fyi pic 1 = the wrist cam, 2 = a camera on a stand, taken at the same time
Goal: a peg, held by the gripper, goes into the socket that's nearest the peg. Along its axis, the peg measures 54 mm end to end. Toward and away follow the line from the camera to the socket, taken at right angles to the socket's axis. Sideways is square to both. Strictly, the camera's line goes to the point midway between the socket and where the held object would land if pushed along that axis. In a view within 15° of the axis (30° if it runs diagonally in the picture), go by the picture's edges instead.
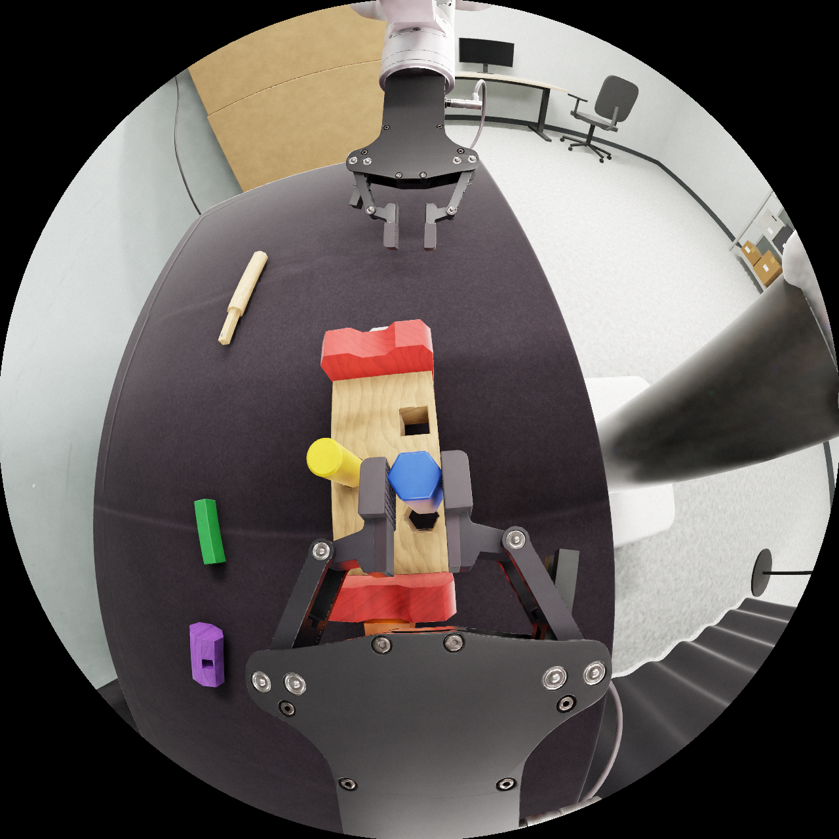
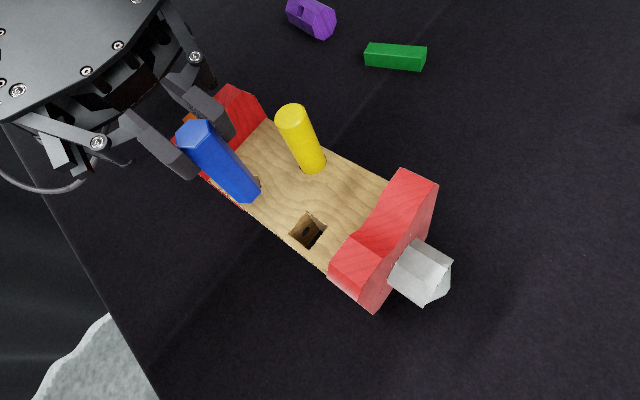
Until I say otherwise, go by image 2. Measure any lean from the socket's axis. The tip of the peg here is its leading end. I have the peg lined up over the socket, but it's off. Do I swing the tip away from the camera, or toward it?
Toward the camera.

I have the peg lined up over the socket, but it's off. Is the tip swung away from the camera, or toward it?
Away from the camera.

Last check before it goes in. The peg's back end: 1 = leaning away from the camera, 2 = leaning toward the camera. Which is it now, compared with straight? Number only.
2

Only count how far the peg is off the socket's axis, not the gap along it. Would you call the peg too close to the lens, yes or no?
Yes

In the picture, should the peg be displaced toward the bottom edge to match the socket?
No

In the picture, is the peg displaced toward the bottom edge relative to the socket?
Yes
